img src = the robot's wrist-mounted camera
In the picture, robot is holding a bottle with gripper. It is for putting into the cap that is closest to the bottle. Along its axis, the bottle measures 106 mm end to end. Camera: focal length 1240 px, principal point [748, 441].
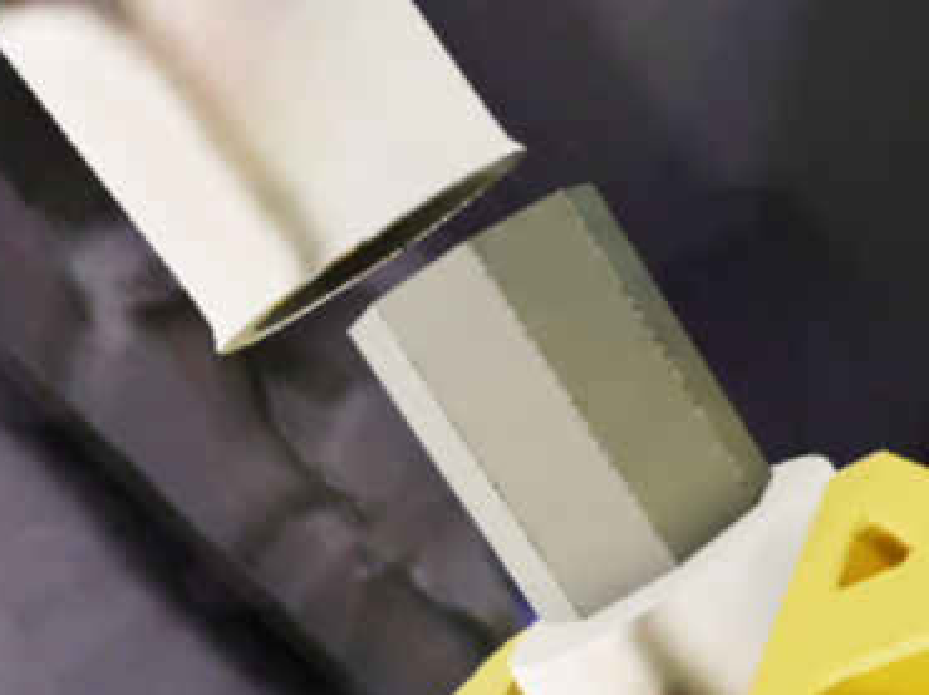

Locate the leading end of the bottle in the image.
[470, 254]
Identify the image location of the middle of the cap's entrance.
[378, 250]
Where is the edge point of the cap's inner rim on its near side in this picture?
[366, 241]
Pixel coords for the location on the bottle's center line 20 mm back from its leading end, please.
[646, 525]
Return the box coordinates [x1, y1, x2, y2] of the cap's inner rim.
[253, 168, 496, 332]
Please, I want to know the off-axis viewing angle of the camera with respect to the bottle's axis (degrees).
84
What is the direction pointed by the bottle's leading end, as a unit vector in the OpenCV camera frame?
[-0.53, -0.84, -0.13]
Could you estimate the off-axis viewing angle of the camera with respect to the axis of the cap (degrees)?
85
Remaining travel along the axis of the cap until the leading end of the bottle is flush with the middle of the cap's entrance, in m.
0.004 m
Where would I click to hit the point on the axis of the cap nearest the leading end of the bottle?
[412, 297]
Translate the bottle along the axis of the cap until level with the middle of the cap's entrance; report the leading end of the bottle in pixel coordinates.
[434, 203]
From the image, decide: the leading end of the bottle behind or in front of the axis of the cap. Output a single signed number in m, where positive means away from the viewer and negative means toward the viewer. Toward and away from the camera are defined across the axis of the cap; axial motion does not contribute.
-0.006
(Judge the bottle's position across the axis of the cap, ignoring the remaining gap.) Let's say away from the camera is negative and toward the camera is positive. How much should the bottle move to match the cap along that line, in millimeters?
-6 mm
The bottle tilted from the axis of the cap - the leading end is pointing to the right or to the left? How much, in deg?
3 degrees right
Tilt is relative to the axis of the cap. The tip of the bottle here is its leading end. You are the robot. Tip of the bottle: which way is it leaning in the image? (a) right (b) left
a
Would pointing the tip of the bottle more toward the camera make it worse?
No
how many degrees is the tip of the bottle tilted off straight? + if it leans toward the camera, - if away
-4°
